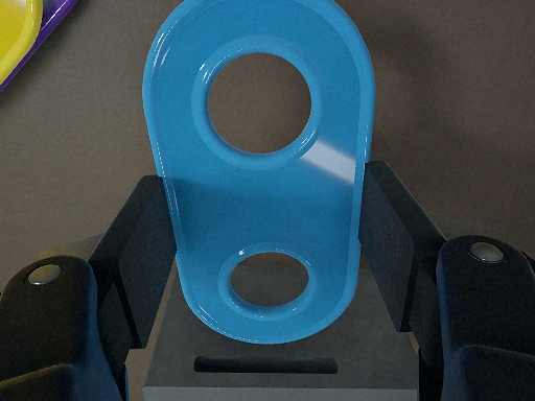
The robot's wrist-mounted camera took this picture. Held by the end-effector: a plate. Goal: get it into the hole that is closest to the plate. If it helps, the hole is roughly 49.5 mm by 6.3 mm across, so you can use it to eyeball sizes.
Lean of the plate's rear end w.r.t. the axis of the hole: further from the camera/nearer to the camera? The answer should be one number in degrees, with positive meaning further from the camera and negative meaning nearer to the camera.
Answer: -1

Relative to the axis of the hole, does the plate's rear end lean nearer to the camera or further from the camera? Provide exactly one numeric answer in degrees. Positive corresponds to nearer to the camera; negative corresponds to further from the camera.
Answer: +1

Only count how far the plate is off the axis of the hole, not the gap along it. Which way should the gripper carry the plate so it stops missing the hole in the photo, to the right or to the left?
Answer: It should carry it to the left.

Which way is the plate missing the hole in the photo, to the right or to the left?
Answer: It's missing it to the right.

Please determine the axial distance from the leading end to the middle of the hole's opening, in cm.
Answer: 1.1 cm

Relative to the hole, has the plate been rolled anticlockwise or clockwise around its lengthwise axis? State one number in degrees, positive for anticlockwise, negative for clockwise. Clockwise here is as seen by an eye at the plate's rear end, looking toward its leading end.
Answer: 0

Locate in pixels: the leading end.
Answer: (273, 340)

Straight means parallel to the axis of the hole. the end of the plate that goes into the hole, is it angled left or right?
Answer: right

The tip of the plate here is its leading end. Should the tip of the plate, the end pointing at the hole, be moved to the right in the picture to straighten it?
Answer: No

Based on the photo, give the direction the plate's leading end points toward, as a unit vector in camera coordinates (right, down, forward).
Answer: [0.05, 0.86, 0.50]

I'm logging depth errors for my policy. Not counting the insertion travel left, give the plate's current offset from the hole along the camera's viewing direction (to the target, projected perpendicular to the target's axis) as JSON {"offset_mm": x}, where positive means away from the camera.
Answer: {"offset_mm": 1}

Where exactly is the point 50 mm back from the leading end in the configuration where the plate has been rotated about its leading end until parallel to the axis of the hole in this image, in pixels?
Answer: (286, 210)

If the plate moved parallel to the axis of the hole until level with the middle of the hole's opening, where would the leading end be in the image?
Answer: (271, 362)

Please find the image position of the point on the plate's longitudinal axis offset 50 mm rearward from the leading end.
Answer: (265, 212)

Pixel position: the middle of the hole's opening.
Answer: (266, 364)
